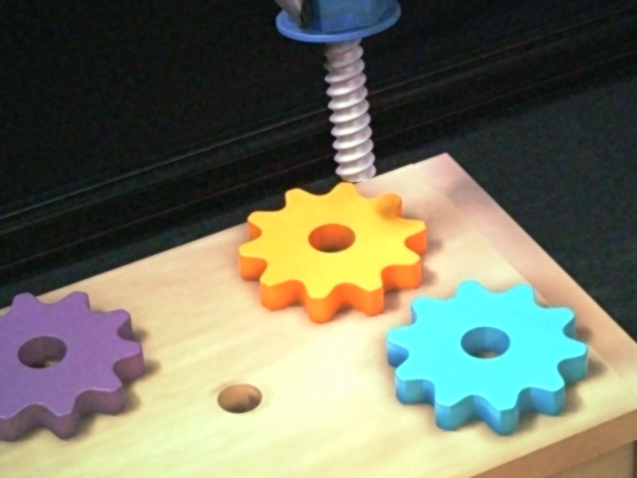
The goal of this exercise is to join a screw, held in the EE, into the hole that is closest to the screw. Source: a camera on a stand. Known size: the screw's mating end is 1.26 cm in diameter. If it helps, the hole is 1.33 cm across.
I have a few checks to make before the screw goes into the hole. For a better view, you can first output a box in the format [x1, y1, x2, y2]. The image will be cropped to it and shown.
[270, 10, 570, 310]
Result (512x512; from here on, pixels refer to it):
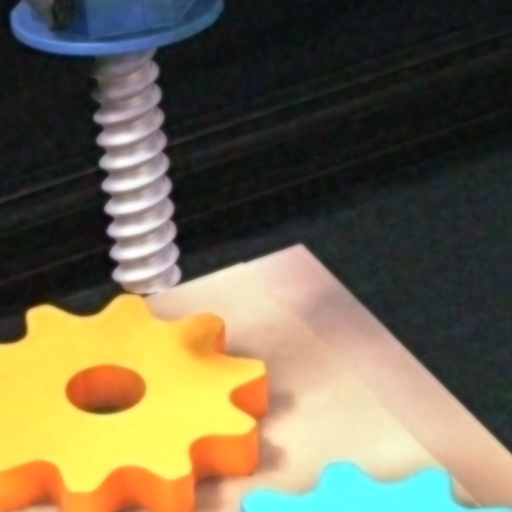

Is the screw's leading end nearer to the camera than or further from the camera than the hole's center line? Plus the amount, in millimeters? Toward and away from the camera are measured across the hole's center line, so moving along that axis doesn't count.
6 mm further

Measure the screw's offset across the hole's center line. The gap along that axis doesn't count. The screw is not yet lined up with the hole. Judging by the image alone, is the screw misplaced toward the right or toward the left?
Toward the right

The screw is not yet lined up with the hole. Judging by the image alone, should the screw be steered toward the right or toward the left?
Toward the left

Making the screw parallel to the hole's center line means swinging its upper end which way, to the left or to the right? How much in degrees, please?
3° right

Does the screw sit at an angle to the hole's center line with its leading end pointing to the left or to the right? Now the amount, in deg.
3° right

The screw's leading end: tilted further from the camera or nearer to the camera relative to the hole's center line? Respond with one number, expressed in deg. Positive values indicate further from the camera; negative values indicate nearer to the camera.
-12

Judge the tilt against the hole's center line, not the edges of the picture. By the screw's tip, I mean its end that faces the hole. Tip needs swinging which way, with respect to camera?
Away from the camera.

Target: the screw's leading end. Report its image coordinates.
[149, 280]

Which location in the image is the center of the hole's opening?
[105, 388]

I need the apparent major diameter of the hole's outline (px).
81

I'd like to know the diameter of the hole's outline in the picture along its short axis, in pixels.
49

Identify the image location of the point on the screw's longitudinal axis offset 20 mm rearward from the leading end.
[137, 168]

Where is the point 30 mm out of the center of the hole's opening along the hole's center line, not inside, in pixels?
[96, 242]

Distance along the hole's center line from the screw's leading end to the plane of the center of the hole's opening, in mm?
17 mm

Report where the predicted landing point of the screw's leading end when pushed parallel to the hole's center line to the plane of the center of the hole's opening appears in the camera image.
[154, 364]

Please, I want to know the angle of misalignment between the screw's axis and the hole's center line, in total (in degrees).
13
